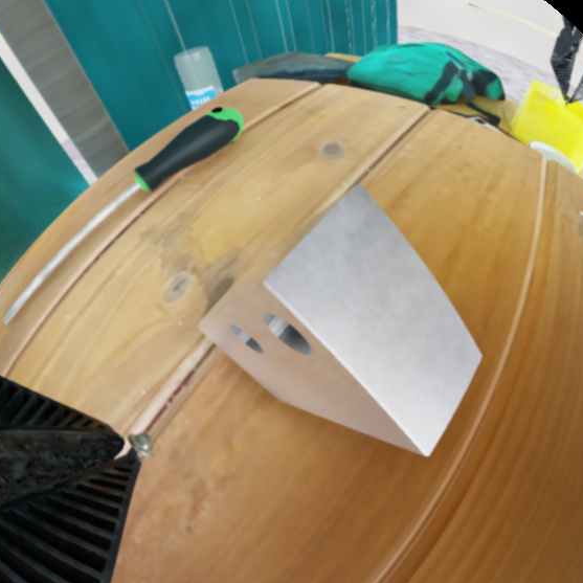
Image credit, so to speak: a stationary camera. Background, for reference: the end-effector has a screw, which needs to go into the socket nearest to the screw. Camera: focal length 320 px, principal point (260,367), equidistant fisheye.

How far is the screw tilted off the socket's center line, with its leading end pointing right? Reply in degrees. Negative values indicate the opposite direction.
-0.8
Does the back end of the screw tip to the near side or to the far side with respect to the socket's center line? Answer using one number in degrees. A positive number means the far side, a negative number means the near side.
+1.1
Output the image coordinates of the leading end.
(149,435)
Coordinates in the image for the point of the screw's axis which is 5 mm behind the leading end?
(137,450)
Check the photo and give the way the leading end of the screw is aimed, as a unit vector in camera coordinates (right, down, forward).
[0.62, -0.77, 0.14]
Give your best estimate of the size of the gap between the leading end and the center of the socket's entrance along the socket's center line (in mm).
33.7 mm
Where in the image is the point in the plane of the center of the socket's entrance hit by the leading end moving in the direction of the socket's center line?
(238,329)
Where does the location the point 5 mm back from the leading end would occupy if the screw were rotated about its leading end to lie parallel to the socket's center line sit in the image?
(137,450)
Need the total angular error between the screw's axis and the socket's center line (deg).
1.4°
